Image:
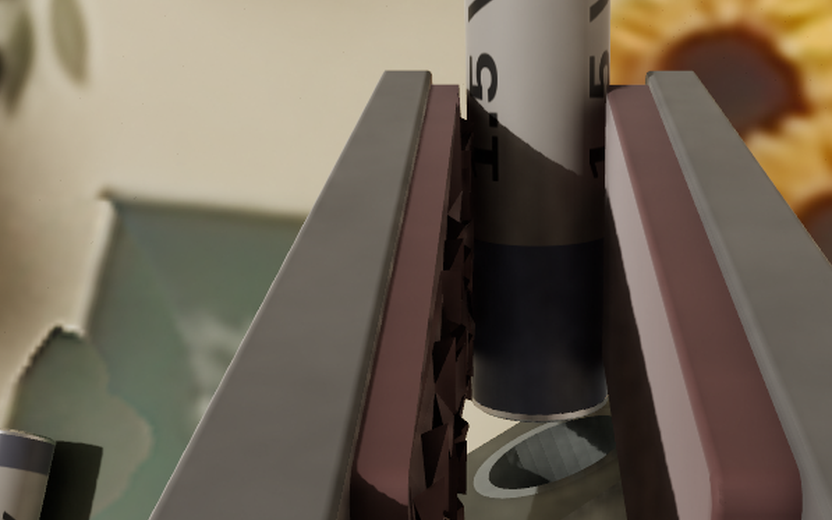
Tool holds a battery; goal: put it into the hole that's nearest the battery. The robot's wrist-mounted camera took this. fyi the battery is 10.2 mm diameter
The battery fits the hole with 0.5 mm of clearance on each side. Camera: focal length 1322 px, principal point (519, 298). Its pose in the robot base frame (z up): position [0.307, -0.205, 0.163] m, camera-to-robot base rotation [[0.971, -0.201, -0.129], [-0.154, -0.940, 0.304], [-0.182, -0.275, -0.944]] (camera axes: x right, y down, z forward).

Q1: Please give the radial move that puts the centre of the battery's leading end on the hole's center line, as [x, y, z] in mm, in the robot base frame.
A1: [0.2, 0.2, -0.3]
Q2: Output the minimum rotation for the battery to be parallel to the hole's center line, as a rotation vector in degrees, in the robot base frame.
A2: [2, -11, 18]
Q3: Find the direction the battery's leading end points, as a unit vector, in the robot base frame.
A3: [-0.22, -0.84, -0.50]
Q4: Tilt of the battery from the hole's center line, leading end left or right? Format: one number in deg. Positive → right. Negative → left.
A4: -21
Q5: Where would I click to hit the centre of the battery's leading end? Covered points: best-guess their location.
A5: (539, 416)
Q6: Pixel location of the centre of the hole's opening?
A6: (557, 451)
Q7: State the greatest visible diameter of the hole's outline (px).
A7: 147 px
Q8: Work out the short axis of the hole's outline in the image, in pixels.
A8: 52 px
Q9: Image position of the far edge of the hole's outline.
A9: (547, 428)
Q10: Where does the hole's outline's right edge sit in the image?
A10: (625, 423)
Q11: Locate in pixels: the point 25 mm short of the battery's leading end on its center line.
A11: (537, 82)
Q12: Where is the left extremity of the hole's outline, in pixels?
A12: (488, 479)
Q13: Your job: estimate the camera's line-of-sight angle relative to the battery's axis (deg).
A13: 71°
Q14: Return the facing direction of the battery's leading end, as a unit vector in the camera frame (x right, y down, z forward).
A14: [0.01, 0.97, 0.24]
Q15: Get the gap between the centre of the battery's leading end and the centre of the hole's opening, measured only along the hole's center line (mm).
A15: 3.2 mm
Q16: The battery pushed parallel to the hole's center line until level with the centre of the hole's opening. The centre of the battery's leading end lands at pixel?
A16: (554, 453)
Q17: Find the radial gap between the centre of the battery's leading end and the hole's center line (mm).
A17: 0.4 mm
